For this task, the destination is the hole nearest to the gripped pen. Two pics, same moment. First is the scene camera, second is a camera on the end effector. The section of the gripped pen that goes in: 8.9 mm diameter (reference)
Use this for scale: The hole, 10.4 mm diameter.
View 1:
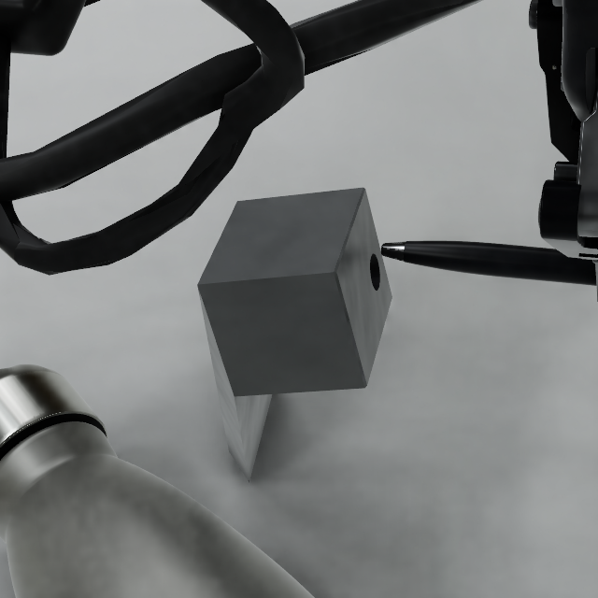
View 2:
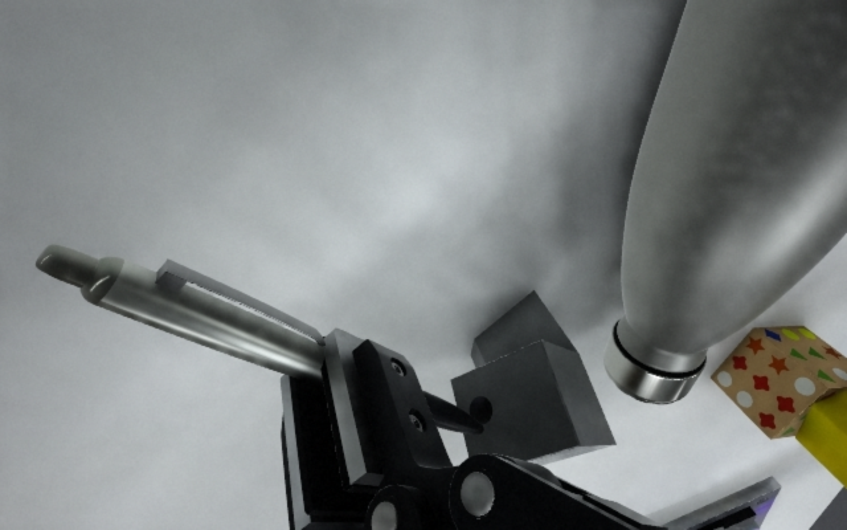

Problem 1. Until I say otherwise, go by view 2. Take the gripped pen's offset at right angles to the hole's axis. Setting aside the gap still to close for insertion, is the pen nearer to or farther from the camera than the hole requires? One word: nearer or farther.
nearer
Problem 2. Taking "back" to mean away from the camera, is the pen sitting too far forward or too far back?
too far forward
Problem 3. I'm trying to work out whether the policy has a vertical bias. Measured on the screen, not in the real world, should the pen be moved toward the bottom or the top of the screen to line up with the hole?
Top
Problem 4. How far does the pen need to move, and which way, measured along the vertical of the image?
7 mm toward the top
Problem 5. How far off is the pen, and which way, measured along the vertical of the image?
7 mm toward the bottom
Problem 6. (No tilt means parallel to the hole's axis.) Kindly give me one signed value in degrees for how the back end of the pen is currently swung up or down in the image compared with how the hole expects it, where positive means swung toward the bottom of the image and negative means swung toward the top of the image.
-10°
